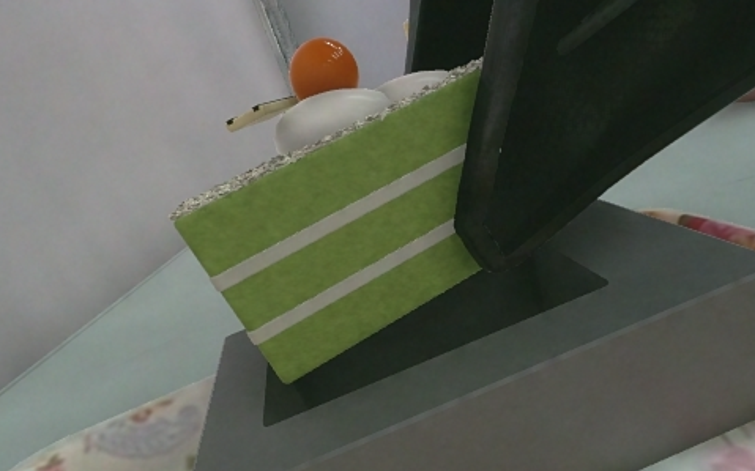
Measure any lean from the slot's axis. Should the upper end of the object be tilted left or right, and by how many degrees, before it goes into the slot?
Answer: Right, 4.8 degrees
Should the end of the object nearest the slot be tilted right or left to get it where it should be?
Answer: left
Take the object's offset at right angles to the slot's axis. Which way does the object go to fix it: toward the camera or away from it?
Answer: Toward the camera, 5.1 mm.
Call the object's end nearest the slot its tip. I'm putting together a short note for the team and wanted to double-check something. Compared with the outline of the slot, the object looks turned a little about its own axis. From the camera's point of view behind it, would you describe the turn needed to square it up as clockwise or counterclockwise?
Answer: Clockwise
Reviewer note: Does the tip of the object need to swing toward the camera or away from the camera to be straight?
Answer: The tip needs to swing 3.6° away from the camera.
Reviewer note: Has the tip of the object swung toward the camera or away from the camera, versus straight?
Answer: The tip has swung 3.6° toward the camera.
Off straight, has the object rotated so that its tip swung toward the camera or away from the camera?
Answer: Toward the camera
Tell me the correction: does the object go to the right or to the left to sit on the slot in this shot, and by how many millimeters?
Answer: To the left, 1.3 millimeters
